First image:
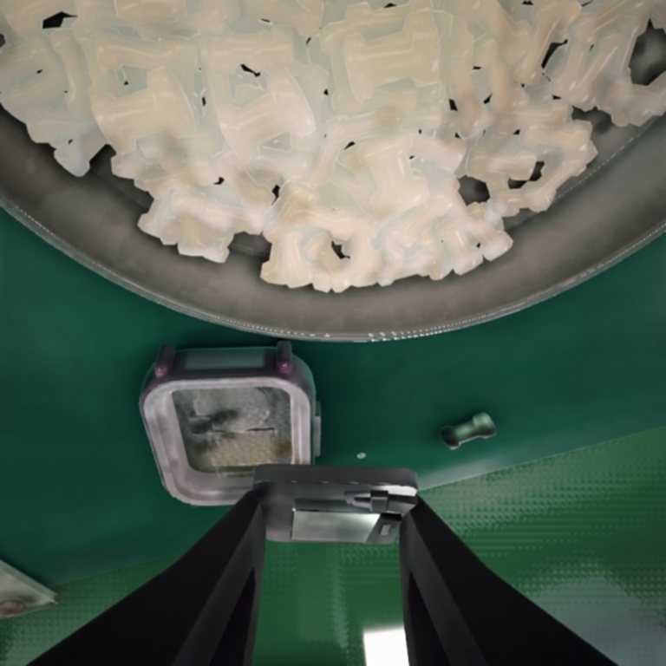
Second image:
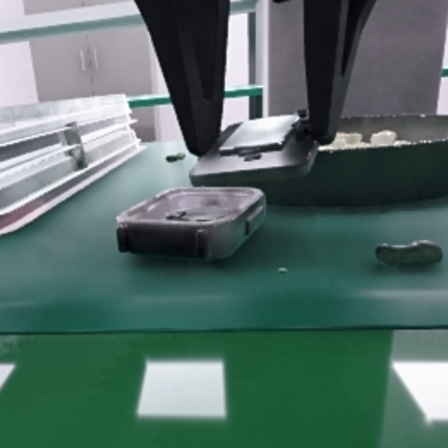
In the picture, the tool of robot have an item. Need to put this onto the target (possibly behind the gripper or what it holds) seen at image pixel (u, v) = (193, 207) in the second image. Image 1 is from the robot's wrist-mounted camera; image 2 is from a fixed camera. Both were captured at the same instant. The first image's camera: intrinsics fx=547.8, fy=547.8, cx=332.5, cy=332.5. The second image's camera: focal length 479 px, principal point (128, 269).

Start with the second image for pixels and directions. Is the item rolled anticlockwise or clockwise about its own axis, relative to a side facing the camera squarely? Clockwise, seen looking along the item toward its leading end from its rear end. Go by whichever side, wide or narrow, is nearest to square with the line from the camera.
clockwise

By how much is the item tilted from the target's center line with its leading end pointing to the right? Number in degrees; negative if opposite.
9.3

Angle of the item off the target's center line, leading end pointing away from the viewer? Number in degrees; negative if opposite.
11.2

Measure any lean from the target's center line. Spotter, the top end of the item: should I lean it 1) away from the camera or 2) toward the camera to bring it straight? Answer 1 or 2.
1

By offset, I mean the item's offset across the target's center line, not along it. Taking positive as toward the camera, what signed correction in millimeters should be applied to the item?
-6.5 mm

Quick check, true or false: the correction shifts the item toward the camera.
False

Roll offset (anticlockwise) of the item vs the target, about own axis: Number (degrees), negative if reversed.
0.5

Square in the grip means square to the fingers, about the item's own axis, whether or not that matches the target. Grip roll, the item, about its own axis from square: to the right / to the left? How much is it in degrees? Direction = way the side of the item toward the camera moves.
1.0 degrees left
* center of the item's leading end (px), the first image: (332, 501)
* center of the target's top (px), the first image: (234, 444)
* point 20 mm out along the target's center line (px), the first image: (228, 527)
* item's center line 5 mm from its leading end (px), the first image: (332, 526)
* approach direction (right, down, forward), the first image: [-0.08, -0.66, 0.75]
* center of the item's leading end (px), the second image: (262, 152)
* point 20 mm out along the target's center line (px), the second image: (189, 138)
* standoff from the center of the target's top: 15.5 mm
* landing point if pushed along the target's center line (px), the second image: (262, 209)
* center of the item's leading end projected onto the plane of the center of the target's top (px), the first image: (327, 439)
